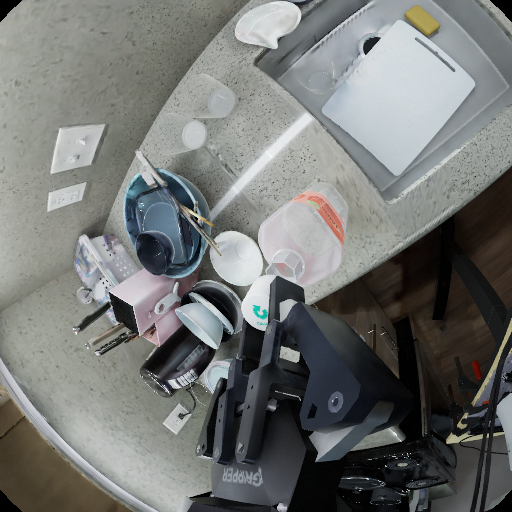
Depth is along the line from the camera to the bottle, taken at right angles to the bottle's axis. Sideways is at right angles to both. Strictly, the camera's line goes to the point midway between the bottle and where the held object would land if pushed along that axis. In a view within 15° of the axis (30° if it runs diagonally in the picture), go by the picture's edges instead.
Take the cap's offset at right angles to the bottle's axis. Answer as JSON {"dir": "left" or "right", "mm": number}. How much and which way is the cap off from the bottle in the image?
{"dir": "right", "mm": 4}
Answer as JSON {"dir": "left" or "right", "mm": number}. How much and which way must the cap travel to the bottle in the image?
{"dir": "left", "mm": 4}
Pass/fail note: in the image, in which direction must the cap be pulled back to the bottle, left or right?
Left
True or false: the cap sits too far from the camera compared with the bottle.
False
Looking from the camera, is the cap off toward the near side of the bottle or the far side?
Near side
